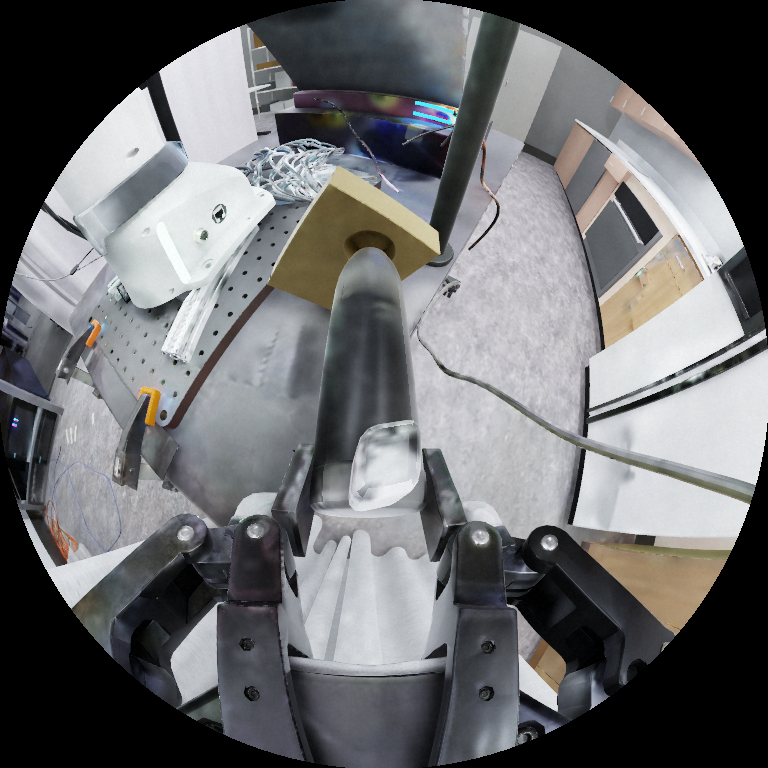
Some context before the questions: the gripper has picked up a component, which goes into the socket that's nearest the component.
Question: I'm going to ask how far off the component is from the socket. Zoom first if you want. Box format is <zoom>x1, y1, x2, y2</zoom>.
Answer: <zoom>230, 170, 500, 440</zoom>
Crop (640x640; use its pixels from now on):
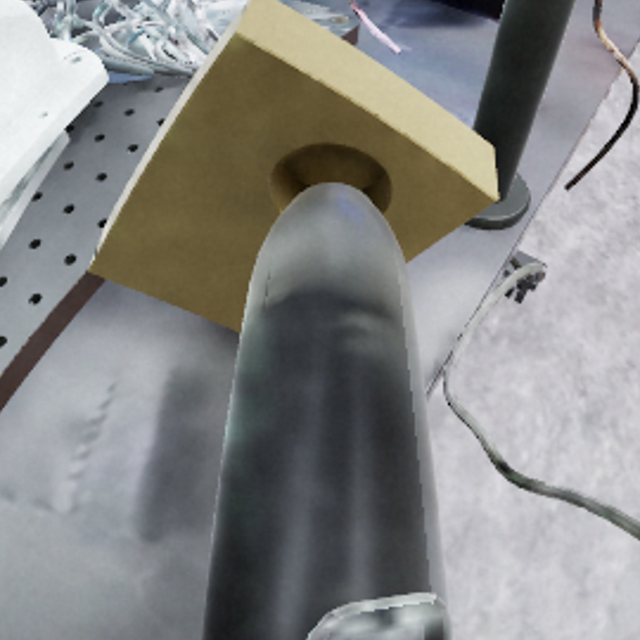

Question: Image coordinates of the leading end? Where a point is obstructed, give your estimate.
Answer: (331, 218)

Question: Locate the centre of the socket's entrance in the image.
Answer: (330, 190)

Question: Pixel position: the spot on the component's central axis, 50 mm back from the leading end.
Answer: (329, 329)

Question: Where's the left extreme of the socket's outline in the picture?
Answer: (268, 183)

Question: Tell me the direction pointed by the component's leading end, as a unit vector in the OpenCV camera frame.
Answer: [-0.03, -0.83, 0.55]

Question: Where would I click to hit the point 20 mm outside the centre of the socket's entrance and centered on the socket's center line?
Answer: (323, 236)

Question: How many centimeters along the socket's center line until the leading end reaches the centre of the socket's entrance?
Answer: 1.7 cm

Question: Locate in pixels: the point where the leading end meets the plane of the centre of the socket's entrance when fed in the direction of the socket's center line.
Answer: (336, 181)

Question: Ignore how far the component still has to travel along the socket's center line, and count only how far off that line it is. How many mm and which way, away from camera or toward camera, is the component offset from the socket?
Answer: 4 mm toward the camera.

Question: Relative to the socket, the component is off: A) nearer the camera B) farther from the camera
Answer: A

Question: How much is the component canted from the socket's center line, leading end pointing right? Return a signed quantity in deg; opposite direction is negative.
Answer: -3

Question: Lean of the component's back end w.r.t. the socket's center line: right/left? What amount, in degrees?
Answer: Right, 3°

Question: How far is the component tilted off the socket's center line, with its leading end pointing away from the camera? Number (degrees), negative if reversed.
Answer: 15
